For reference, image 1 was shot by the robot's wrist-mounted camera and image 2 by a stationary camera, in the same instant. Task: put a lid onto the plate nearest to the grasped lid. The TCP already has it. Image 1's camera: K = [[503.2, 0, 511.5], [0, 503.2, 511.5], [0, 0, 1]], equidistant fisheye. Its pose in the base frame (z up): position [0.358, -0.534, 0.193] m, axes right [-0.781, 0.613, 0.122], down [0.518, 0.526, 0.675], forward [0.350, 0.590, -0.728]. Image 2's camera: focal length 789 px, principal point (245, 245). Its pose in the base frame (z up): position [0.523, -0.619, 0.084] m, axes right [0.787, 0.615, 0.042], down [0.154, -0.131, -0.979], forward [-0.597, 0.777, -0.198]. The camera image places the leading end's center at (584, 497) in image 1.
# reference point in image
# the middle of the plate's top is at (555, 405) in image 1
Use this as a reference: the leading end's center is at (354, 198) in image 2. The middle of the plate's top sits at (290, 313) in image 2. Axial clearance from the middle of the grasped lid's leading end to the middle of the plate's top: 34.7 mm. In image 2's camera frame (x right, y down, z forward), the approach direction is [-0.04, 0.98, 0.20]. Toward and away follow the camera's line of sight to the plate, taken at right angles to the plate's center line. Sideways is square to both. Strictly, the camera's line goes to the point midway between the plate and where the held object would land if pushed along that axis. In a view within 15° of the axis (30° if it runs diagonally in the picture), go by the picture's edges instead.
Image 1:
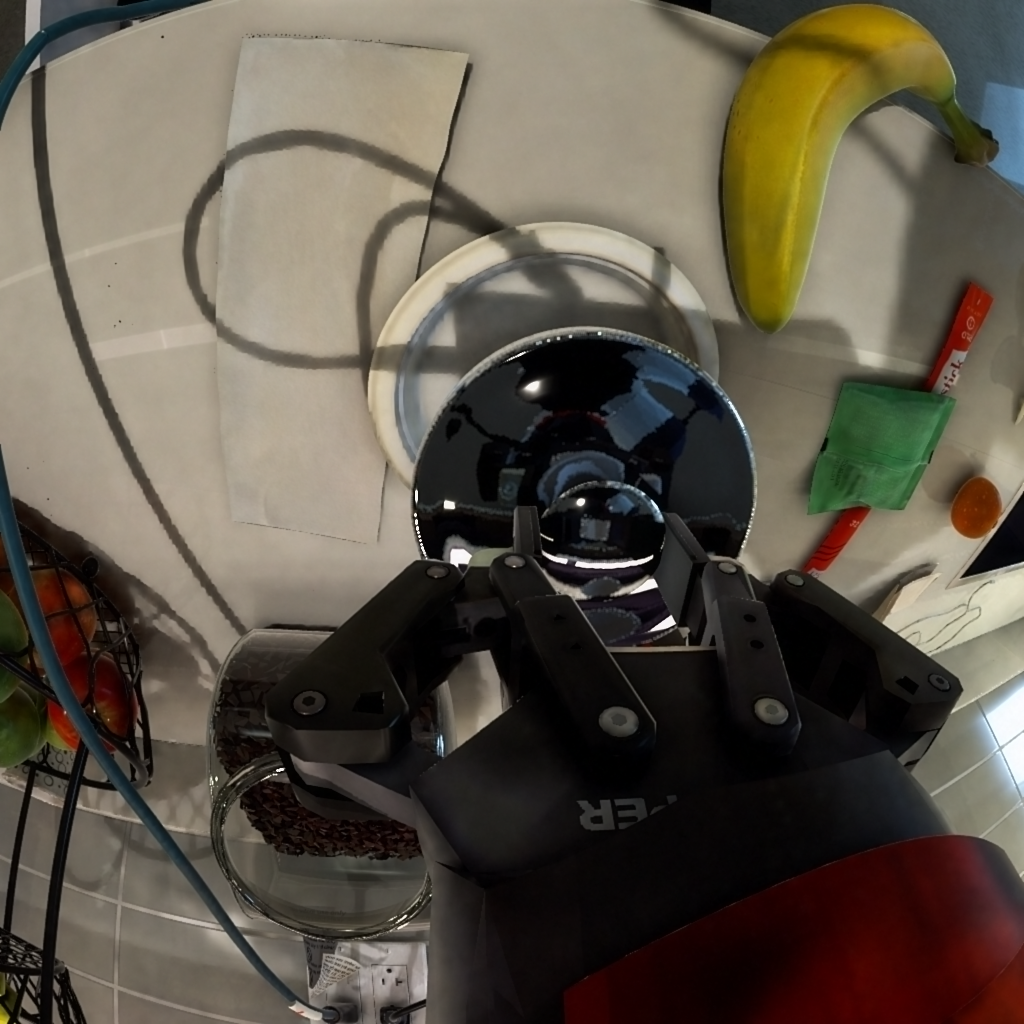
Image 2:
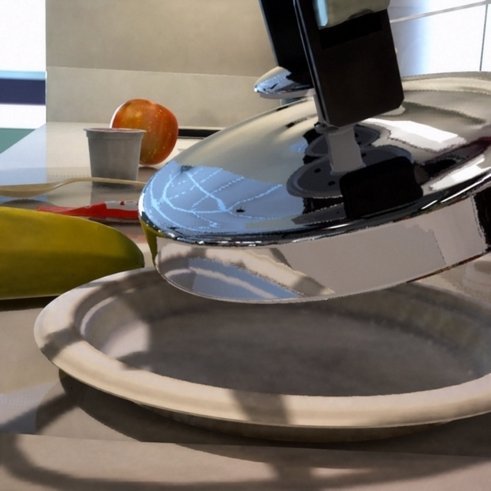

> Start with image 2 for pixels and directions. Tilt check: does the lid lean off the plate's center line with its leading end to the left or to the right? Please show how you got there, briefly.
Leading end at (354, 198)
20 mm back along its center line: (340, 138)
If it were straight, that would be at (359, 133)
The difference has a component of 18.7 px to the left
At about 3.32 px/mm, that's 18.7 / 3.32 = 5.6 mm
Its rear end leans asin(5.6 / 20) = 16° that way, so its leading end points to the right
Answer: Right

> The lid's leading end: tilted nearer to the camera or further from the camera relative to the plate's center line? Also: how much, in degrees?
Further, 14°

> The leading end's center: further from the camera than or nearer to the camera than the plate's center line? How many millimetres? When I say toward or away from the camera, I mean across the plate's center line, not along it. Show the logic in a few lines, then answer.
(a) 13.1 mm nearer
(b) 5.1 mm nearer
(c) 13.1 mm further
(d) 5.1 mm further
Image 2: leading end at (354, 198), plate at (290, 313)
Image 1: leading end at (584, 497), plate at (555, 405)
Let g be the gap along the axis, d the offset away from image 2's camera, and s the offset to the right in image 2
s ≈ 17.6 mm
In image 2 it looks 36.8 mm out along the axis: 0.96 g + 0.28 d - 0.01 s = 36.8
In image 1 it looks -1.5 mm across the axis (right is positive): 0.76 d - 0.65 s = -1.5
Solving: g = 34.7 mm, d = 13.1 mm
Answer: c
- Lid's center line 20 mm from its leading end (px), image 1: (591, 517)
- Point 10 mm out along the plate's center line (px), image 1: (560, 418)
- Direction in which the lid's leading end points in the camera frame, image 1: [0.01, -0.39, 0.92]
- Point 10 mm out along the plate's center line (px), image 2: (291, 281)
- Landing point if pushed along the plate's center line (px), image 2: (347, 305)
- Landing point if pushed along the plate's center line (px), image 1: (566, 445)

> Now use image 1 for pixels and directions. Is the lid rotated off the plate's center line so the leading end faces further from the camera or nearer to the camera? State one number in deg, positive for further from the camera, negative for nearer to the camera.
+21

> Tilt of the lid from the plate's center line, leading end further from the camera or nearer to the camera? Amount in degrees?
Further, 21°

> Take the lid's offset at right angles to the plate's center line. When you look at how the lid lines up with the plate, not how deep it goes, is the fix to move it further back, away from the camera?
No
